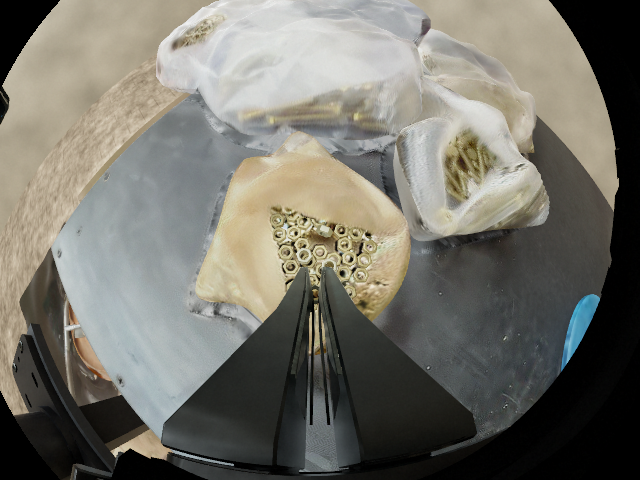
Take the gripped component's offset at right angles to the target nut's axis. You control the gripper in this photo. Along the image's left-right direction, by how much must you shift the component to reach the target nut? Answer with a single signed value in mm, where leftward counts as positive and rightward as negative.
+1.6 mm
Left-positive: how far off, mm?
-1.6 mm
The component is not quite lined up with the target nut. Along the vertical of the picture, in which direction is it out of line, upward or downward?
Downward
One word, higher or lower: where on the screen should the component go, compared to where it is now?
higher
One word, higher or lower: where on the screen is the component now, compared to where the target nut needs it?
lower
